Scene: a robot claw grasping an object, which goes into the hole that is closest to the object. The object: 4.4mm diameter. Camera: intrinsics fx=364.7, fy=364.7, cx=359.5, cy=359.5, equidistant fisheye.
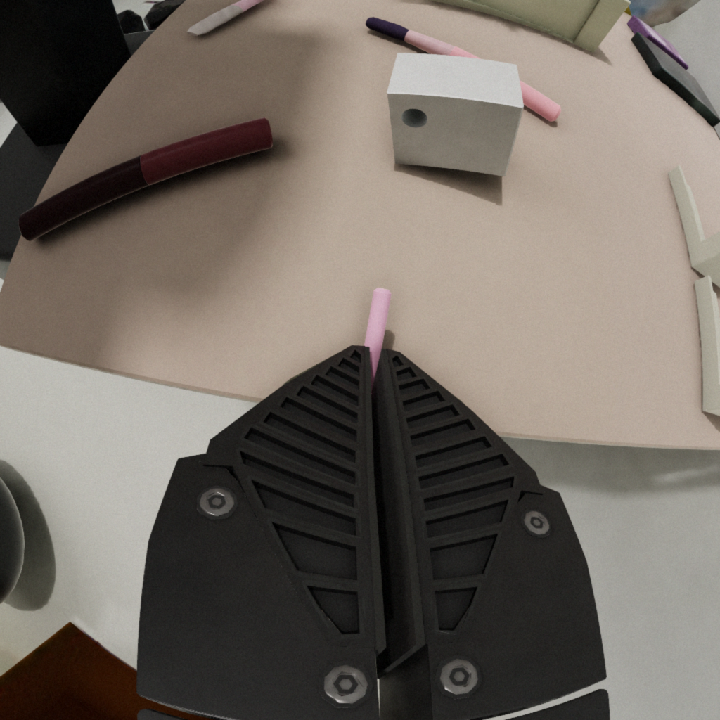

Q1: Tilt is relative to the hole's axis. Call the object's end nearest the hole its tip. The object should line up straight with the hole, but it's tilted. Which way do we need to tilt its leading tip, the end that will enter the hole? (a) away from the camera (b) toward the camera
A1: a

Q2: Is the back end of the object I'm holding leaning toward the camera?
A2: No.

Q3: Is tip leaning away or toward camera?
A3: toward
